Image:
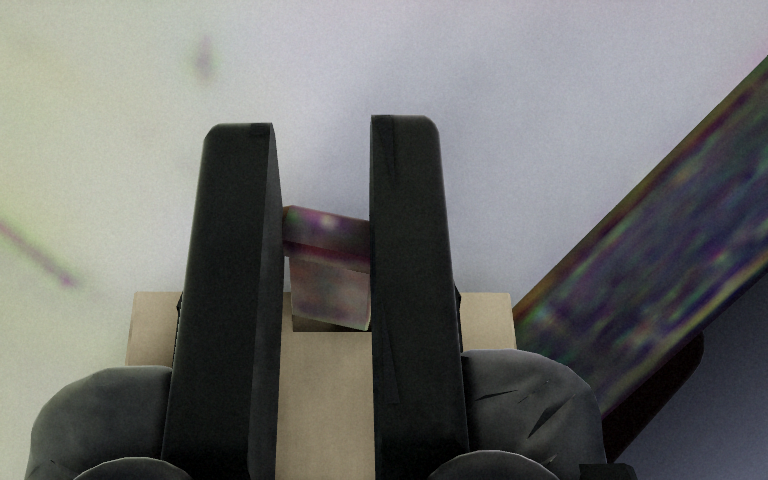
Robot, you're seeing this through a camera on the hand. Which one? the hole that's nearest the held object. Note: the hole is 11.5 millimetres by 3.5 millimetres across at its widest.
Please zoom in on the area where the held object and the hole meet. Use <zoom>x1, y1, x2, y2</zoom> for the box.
<zoom>270, 160, 440, 330</zoom>
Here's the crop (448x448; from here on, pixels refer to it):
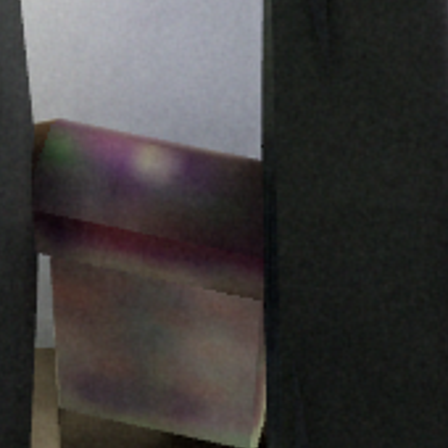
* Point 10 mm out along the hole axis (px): (178, 318)

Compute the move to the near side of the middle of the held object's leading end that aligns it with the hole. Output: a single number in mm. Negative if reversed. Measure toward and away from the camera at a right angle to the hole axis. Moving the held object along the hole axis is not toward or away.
-0.2

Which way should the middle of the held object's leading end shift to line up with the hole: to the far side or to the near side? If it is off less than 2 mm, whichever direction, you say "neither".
neither
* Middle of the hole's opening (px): (173, 421)

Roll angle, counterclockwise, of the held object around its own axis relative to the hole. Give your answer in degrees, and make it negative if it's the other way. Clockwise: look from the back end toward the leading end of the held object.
-15

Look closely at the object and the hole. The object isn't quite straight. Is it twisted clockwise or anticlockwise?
clockwise
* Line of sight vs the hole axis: 28°

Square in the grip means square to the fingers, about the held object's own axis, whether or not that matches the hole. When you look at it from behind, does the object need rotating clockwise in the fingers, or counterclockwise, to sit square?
counterclockwise

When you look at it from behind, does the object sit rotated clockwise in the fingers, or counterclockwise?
clockwise

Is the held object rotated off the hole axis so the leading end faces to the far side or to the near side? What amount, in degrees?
2° to the near side

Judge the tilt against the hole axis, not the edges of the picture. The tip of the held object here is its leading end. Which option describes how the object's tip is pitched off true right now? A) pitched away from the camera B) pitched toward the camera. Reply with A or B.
B
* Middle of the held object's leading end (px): (160, 415)
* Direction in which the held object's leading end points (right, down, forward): [-0.05, 0.58, 0.81]
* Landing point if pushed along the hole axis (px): (159, 424)
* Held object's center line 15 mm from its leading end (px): (161, 241)
